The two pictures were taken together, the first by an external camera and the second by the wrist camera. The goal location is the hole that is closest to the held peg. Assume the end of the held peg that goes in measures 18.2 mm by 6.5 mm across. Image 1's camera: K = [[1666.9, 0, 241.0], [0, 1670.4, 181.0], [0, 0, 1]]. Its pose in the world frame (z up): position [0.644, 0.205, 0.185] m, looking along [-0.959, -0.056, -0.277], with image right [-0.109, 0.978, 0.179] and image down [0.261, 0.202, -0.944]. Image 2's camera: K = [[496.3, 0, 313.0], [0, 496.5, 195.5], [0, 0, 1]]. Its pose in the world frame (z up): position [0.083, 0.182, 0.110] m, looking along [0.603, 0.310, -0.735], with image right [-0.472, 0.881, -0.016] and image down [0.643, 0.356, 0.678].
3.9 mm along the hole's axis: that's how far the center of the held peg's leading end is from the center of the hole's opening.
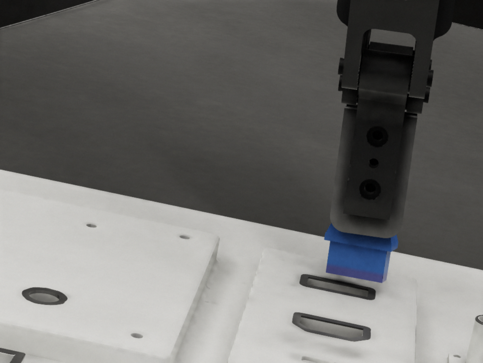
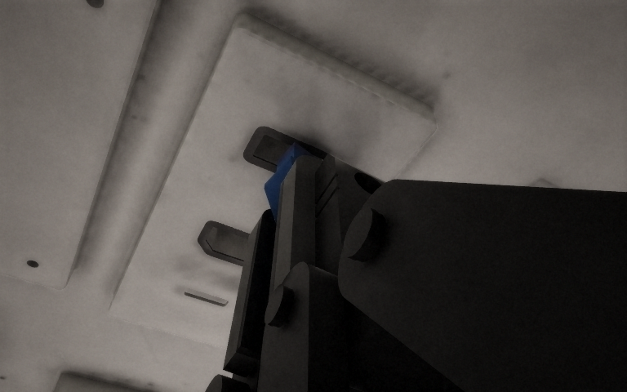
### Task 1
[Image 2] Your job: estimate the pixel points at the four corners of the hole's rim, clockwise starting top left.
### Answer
(264, 133), (336, 164), (321, 185), (251, 156)
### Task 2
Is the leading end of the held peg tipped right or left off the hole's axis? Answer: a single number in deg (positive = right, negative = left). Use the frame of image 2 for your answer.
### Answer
-1
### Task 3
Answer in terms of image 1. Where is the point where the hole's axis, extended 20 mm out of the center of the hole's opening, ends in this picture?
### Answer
(350, 226)
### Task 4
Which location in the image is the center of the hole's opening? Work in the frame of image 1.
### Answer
(337, 286)
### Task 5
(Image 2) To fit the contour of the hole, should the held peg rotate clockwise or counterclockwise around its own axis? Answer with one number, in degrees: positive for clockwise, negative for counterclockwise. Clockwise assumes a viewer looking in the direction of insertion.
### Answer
-11
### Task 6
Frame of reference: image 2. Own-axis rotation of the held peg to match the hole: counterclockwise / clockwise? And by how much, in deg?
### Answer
counterclockwise, 11°
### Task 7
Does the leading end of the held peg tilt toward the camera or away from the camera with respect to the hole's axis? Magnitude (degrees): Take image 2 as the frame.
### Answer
away, 9°
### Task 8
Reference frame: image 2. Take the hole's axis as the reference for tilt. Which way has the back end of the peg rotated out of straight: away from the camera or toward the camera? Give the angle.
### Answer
Toward the camera, 9°
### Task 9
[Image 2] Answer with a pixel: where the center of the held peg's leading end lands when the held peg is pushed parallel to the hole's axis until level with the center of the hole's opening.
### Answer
(316, 162)
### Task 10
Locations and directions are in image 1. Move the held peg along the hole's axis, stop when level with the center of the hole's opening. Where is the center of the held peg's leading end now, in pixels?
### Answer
(353, 288)
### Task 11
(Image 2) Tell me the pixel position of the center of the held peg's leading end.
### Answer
(315, 172)
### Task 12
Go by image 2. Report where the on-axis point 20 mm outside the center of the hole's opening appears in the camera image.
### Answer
(290, 218)
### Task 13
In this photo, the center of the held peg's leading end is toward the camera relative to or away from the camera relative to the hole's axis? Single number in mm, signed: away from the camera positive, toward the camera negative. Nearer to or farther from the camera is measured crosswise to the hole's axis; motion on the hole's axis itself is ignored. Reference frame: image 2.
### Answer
0.3
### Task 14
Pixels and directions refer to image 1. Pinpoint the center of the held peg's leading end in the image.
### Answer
(356, 276)
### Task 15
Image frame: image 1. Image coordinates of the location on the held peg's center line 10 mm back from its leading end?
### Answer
(360, 244)
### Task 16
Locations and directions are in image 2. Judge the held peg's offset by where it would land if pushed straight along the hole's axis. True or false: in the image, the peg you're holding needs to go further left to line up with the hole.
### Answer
True
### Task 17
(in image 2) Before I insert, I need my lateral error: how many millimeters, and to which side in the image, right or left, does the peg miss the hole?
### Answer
5.3 mm, right
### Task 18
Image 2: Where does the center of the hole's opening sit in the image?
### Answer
(294, 160)
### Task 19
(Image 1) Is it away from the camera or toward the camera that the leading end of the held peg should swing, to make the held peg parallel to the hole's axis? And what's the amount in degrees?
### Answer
away, 8°
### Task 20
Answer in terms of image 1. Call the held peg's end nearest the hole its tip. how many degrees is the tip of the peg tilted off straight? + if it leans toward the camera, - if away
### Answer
+8°
